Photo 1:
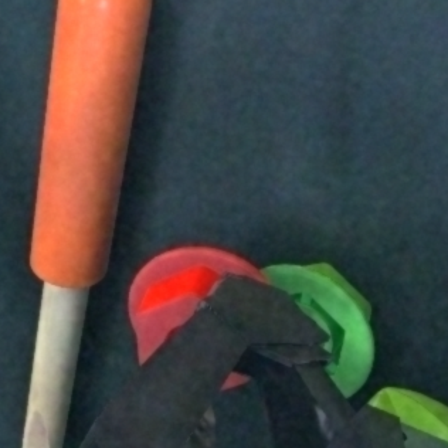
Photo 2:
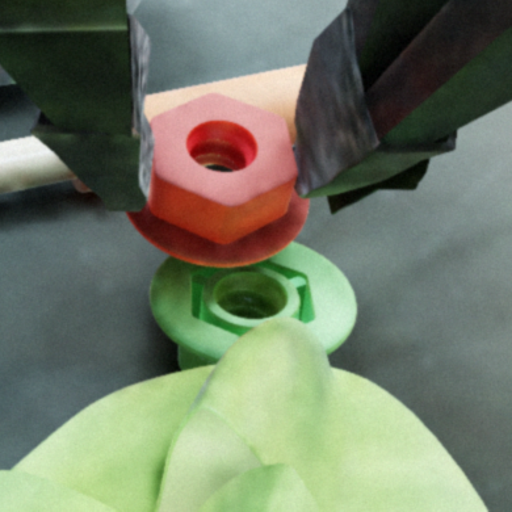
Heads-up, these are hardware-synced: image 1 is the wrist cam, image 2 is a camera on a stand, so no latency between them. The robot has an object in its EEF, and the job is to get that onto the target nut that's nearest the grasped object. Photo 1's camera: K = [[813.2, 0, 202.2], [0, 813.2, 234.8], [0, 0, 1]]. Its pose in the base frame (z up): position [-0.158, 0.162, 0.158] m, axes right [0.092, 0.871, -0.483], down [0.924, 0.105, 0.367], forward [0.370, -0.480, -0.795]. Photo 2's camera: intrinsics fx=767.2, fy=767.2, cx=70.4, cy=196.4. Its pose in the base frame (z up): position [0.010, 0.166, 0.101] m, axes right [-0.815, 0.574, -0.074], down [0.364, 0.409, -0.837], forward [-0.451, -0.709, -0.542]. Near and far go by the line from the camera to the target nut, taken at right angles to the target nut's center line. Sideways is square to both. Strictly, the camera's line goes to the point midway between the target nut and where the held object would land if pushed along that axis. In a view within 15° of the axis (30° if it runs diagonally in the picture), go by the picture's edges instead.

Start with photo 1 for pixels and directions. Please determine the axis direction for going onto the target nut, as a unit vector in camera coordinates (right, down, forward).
[0.48, -0.37, 0.80]
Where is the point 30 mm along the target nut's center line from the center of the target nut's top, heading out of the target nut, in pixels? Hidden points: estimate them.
(234, 412)
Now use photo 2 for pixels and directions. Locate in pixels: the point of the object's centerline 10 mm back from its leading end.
(219, 156)
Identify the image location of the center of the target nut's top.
(250, 289)
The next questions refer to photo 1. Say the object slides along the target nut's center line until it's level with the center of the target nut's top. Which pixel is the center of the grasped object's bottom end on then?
(222, 296)
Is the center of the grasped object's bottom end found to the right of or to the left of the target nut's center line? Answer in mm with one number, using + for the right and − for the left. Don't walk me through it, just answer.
-18.3
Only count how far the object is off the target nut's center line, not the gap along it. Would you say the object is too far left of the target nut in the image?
Yes
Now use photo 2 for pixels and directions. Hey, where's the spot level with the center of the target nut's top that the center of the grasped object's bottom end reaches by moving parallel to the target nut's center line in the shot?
(211, 227)
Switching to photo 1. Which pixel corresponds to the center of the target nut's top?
(296, 339)
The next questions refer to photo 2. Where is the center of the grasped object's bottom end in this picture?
(212, 193)
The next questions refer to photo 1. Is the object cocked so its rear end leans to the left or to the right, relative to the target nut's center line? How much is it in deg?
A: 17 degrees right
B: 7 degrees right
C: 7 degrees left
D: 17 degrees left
A
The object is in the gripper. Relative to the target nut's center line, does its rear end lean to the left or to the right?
right
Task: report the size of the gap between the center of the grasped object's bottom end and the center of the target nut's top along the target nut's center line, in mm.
7.9 mm
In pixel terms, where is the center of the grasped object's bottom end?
(206, 312)
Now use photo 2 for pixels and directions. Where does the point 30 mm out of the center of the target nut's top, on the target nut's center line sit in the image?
(261, 135)
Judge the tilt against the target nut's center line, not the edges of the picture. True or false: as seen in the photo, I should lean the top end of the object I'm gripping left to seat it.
True
